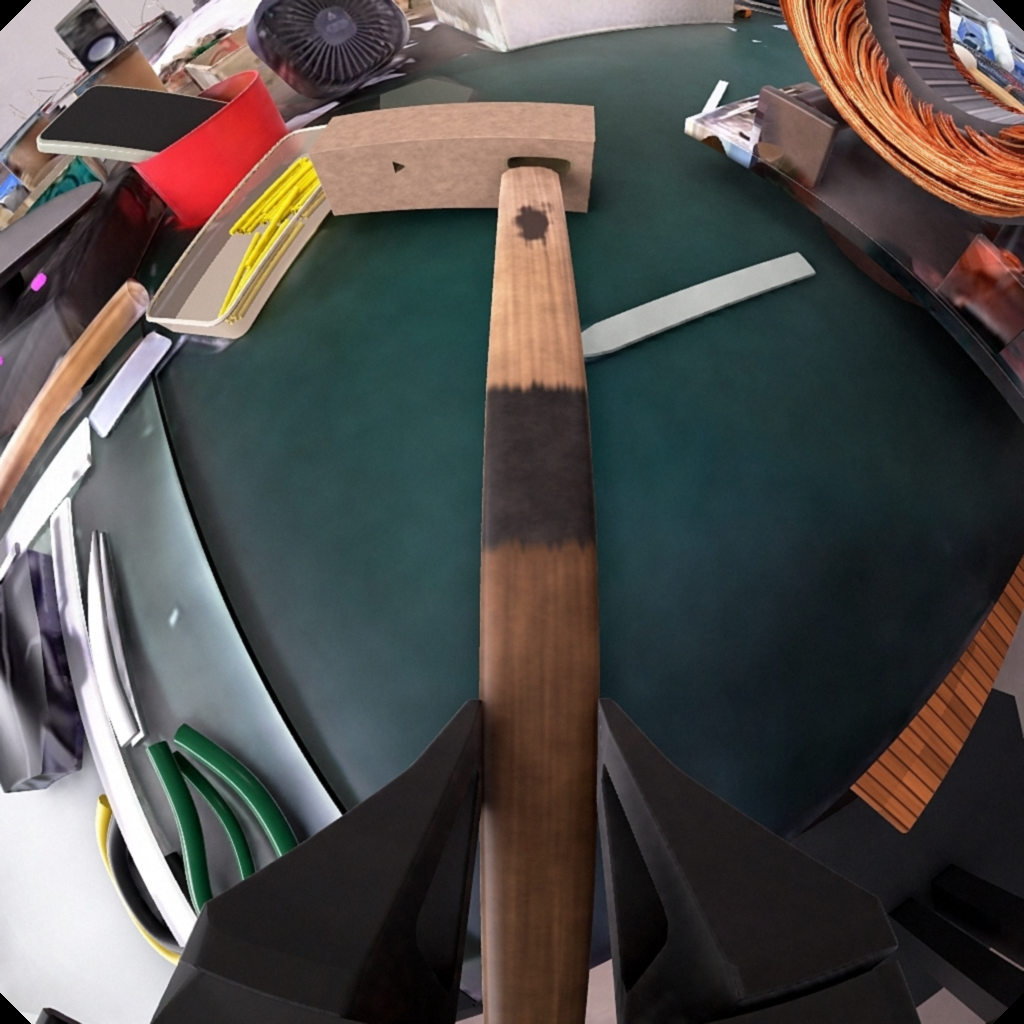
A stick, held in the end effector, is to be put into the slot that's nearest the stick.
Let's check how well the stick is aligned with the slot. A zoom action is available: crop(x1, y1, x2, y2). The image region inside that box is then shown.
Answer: crop(470, 150, 630, 310)
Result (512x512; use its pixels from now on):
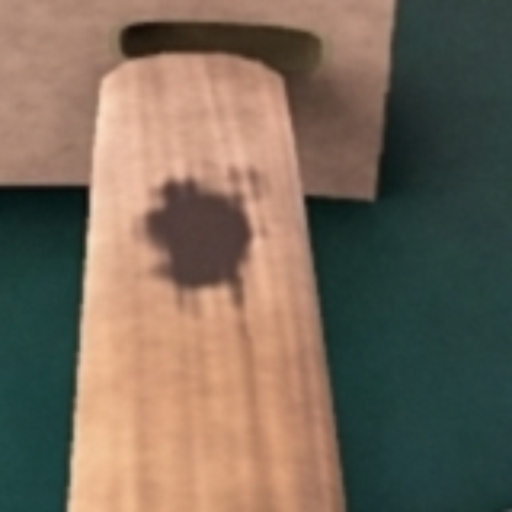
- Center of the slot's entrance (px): x=220, y=45
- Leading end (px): x=191, y=57
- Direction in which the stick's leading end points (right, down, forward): [0.00, -0.96, 0.28]
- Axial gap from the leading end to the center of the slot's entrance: 3.2 mm
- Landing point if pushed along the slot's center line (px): x=193, y=44
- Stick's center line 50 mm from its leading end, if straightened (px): x=155, y=316
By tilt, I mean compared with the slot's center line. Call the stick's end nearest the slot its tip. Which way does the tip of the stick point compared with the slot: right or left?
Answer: Left
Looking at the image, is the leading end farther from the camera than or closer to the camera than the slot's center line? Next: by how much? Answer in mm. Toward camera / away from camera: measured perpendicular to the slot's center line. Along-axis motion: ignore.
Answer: Farther, 0.3 mm
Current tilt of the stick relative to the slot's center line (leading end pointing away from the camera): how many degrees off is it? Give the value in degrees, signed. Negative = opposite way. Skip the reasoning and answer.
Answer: 2
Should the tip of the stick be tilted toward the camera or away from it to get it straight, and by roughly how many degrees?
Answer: Toward the camera, 2°
